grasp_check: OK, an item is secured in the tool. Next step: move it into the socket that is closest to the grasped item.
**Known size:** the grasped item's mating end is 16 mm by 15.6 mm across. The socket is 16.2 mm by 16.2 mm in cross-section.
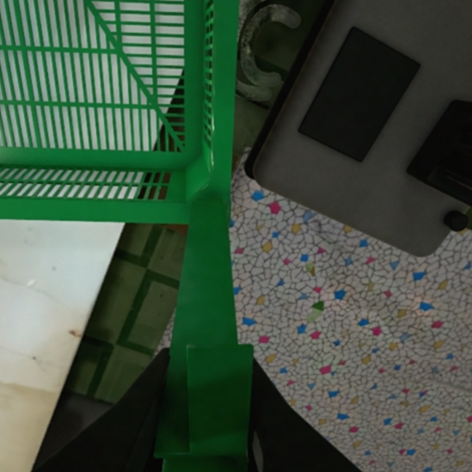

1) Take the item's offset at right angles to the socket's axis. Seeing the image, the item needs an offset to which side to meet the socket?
The right
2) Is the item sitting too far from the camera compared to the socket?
No
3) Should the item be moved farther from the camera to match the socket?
Yes
